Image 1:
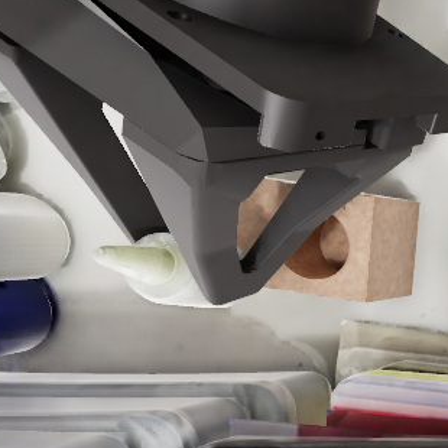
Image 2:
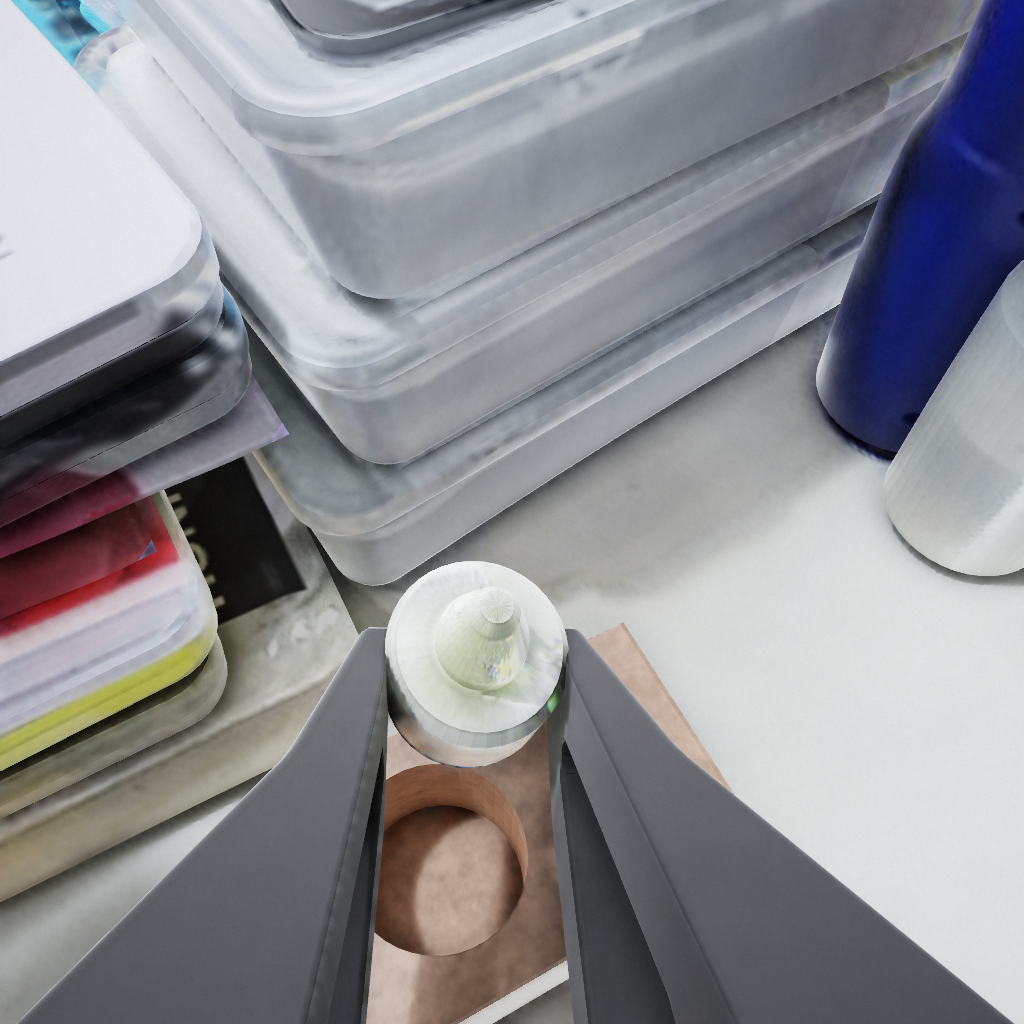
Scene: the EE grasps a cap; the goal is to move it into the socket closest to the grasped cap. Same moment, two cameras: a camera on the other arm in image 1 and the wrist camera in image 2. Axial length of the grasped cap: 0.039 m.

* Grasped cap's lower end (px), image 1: (221, 275)
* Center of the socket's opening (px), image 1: (312, 243)
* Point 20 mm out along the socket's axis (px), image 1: (271, 243)
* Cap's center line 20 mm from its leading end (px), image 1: (164, 266)
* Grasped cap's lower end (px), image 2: (463, 685)
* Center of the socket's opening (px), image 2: (435, 855)
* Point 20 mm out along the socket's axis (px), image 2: (428, 820)
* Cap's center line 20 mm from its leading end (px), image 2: (475, 648)
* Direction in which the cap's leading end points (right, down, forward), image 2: [-0.11, 0.38, 0.92]
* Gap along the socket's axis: 24.9 mm
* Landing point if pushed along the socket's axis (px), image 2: (467, 744)
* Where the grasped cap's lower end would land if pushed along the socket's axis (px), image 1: (278, 271)

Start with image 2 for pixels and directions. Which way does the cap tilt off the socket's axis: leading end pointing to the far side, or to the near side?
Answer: Far side

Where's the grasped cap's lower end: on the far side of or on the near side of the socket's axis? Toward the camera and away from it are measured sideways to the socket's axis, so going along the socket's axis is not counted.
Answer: Far side

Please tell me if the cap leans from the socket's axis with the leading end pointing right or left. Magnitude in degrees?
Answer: 4° left

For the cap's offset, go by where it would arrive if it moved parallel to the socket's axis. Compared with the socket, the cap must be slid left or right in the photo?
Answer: Left

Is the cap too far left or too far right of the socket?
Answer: right
